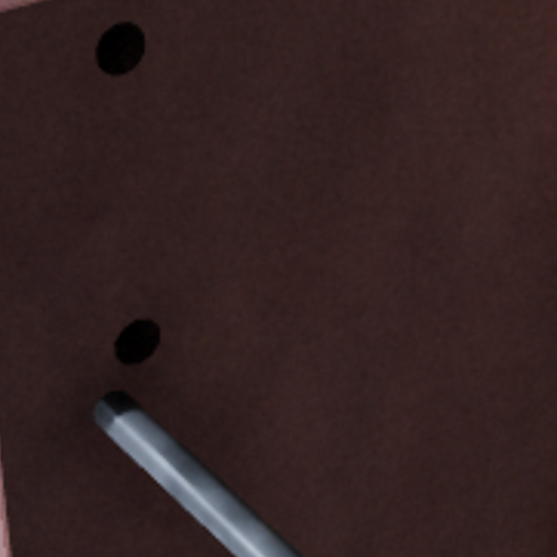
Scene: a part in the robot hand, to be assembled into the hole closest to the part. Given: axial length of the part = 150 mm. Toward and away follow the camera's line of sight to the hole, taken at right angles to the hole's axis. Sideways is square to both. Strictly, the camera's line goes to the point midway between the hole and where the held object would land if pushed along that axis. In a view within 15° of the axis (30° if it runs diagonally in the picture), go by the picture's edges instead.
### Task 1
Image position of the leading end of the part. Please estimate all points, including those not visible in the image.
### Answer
(110, 406)
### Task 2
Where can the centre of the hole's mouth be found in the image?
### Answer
(137, 341)
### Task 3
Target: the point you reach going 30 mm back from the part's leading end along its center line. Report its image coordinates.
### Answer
(254, 540)
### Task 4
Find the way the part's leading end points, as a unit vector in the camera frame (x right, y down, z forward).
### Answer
[-0.62, -0.52, 0.59]
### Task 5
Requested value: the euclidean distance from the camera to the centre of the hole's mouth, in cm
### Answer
26.8 cm
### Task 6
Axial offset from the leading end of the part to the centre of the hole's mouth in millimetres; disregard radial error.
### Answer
1.4 mm
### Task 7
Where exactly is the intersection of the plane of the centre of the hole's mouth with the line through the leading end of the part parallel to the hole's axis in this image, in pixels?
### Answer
(104, 400)
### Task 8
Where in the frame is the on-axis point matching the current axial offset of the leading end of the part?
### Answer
(144, 347)
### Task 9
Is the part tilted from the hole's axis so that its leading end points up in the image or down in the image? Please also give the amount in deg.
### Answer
down, 0.2°
